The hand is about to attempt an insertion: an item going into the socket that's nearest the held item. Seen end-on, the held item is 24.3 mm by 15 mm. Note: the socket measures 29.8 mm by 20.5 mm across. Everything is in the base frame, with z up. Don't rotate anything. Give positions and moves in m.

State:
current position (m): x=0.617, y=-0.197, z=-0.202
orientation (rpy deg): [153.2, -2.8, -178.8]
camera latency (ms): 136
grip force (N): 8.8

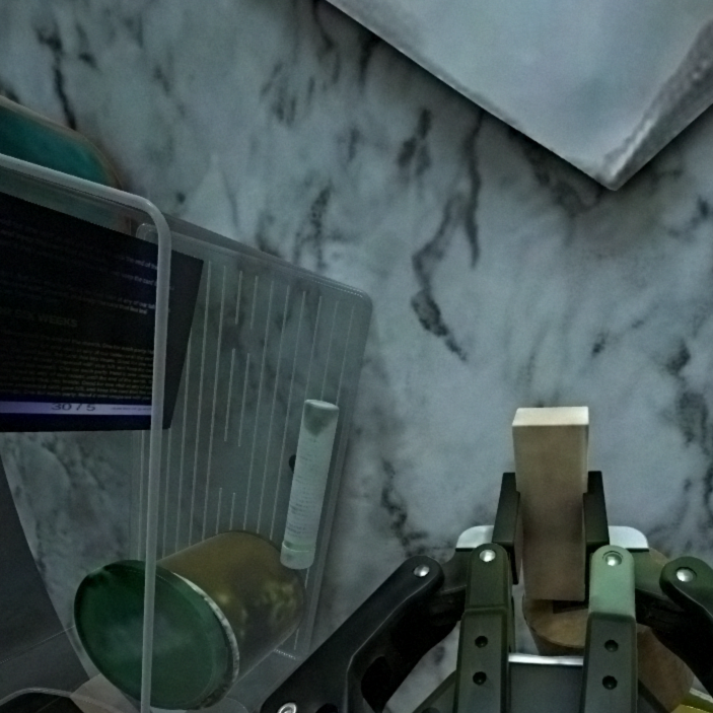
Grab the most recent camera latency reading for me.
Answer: 136 ms
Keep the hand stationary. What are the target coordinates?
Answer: x=0.617, y=-0.197, z=-0.202
